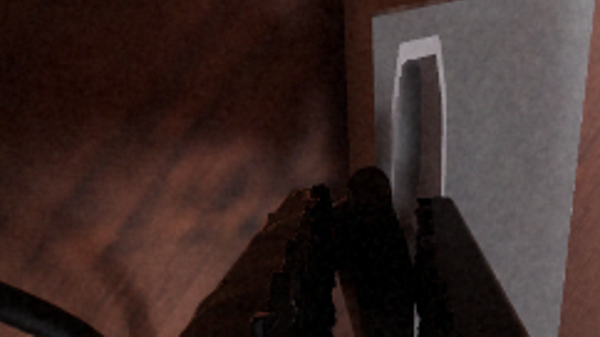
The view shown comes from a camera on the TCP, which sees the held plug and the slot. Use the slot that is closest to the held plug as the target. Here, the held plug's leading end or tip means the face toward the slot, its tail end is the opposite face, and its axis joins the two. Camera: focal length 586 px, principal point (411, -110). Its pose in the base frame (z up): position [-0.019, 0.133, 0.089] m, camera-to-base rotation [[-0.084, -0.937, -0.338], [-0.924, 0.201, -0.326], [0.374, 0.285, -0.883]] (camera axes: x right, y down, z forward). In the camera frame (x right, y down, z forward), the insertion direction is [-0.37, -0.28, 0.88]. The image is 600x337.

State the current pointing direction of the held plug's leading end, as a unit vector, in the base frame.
[0.21, 0.00, -0.98]
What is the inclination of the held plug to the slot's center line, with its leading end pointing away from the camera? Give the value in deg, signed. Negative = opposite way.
-12
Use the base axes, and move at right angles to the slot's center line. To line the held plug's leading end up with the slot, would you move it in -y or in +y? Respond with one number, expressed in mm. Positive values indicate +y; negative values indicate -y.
-12.5
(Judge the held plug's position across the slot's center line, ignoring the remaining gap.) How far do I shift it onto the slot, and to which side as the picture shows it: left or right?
12.5 mm to the right
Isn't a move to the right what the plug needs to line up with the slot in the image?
Yes
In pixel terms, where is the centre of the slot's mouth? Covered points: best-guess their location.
(418, 169)
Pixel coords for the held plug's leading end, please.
(356, 224)
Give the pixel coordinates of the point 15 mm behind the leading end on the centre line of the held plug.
(390, 326)
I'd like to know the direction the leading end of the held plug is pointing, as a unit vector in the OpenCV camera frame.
[-0.38, -0.48, 0.79]
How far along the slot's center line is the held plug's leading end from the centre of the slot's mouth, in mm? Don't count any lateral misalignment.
4.2 mm
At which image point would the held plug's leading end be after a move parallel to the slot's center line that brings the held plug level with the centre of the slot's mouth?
(348, 204)
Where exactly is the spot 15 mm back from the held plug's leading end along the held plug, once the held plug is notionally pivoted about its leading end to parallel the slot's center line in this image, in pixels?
(389, 312)
